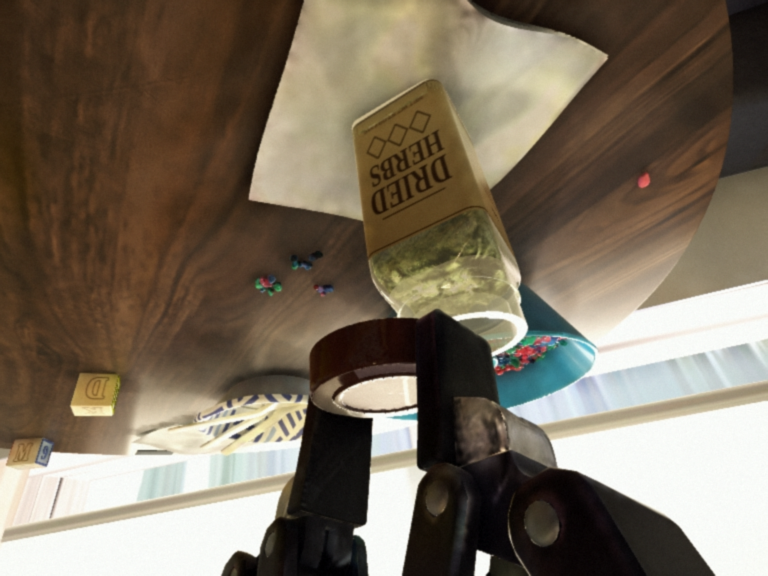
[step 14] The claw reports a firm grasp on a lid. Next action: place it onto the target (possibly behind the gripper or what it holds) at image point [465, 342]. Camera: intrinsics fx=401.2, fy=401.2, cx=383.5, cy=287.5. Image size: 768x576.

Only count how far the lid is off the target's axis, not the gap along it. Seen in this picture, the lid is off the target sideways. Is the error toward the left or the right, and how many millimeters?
Toward the left, 24.2 mm
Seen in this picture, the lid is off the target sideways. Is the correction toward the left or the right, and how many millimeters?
Toward the right, 24.2 mm
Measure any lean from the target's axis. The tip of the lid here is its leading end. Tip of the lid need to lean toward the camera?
Yes
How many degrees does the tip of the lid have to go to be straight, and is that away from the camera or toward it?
2°, toward the camera
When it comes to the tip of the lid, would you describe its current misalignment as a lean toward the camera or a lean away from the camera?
Away
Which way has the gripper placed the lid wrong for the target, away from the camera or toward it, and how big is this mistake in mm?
Toward the camera, 6.2 mm.
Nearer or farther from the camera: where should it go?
farther
